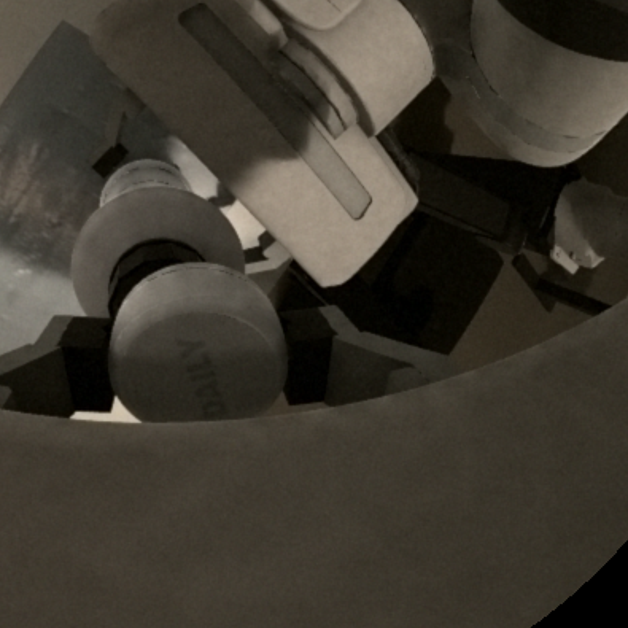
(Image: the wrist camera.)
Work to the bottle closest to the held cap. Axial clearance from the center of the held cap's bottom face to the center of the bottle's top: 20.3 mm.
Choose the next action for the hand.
Swing the held cap's tail end 7° right, pivoting on its leading end. Shift the held cap 6 mm left and 1 mm away from the camera. Then slide it straight on.
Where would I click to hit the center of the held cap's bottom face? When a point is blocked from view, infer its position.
[196, 336]
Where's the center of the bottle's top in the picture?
[165, 311]
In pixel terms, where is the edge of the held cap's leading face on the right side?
[276, 319]
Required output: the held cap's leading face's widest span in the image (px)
161
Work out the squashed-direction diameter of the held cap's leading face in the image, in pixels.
135
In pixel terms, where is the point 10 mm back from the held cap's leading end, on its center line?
[197, 358]
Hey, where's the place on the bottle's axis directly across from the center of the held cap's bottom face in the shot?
[172, 346]
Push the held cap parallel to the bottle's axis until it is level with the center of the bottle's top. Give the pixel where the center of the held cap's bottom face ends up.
[186, 303]
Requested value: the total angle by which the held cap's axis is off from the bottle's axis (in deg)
7
